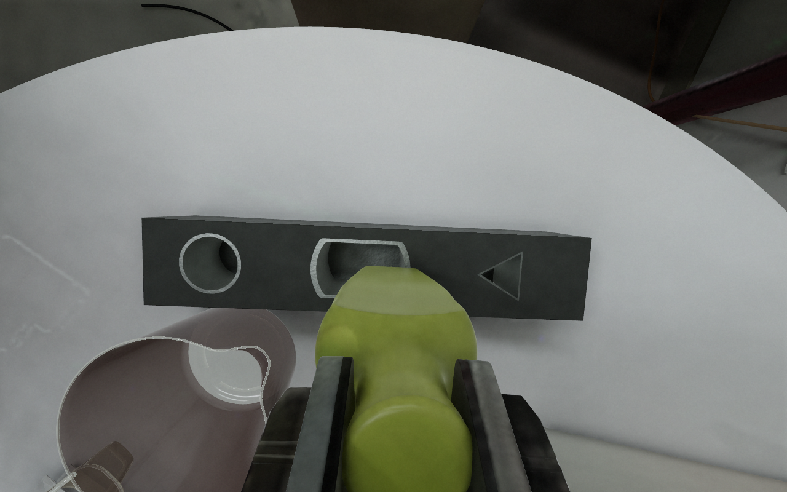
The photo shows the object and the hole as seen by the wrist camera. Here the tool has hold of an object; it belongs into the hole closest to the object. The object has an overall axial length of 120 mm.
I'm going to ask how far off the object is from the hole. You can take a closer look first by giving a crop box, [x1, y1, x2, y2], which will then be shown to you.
[290, 172, 610, 492]
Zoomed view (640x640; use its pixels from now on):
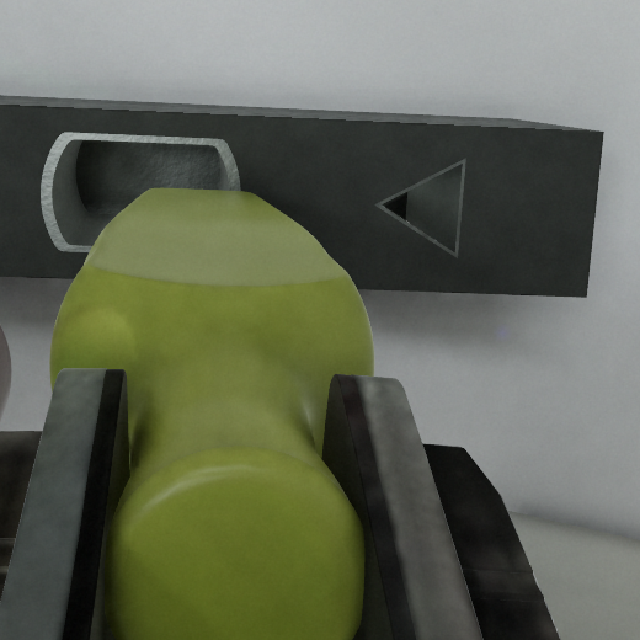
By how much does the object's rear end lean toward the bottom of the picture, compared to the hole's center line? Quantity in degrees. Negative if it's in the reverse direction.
0
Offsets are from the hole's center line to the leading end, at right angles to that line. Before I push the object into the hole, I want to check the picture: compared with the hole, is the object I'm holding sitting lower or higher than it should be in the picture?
lower
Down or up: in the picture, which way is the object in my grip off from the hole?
down
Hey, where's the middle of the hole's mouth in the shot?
[141, 195]
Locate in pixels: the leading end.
[198, 234]
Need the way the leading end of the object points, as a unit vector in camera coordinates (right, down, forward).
[-0.04, -0.11, 0.99]
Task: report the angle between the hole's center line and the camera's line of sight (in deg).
10
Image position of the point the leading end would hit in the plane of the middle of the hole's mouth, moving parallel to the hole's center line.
[198, 232]
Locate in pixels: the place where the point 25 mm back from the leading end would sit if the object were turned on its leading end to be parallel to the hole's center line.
[202, 261]
